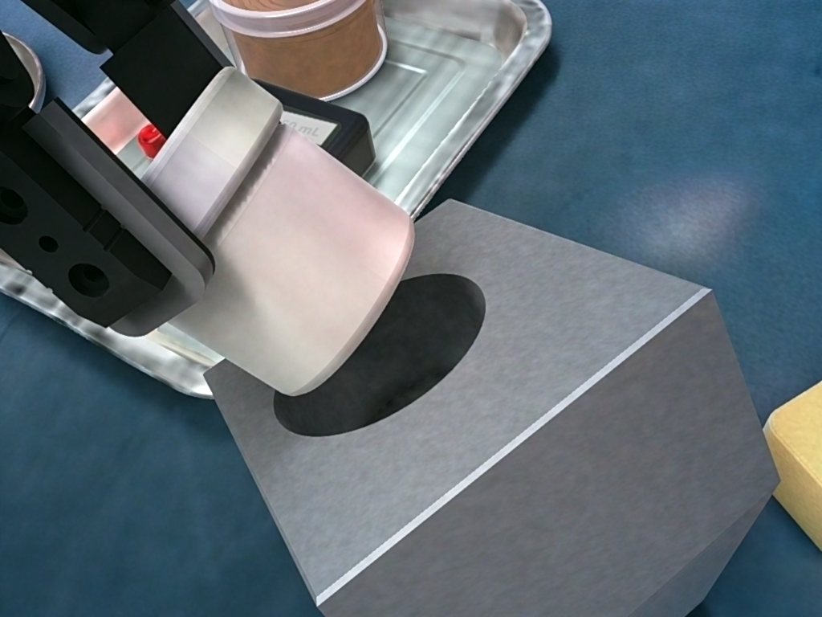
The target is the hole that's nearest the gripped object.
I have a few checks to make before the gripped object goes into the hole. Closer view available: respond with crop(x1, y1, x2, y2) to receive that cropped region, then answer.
crop(150, 0, 650, 500)
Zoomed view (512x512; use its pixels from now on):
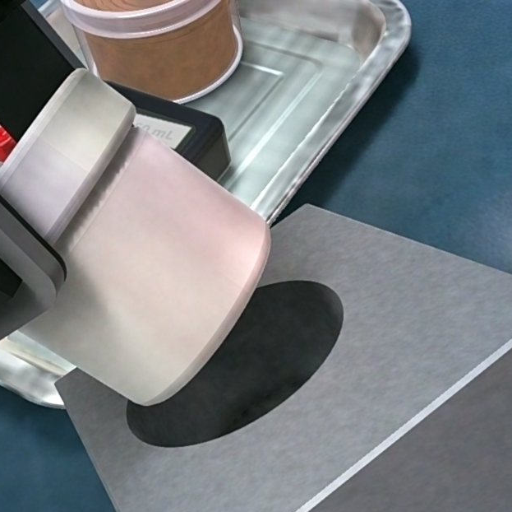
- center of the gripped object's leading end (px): (206, 314)
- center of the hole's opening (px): (231, 356)
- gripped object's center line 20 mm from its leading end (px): (129, 261)
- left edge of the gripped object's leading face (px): (143, 401)
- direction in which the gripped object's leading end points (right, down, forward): [0.78, 0.54, 0.32]
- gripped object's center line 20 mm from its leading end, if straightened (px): (158, 239)
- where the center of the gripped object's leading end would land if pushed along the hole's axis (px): (229, 350)
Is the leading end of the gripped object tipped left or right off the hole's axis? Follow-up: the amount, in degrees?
22° right
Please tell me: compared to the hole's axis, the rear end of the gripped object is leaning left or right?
left
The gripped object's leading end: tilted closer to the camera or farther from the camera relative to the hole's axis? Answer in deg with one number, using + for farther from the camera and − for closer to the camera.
-9
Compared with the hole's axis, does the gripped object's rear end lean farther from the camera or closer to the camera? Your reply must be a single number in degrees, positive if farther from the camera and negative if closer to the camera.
9
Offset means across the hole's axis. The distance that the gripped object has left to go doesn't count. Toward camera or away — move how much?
3.0 mm toward the camera.
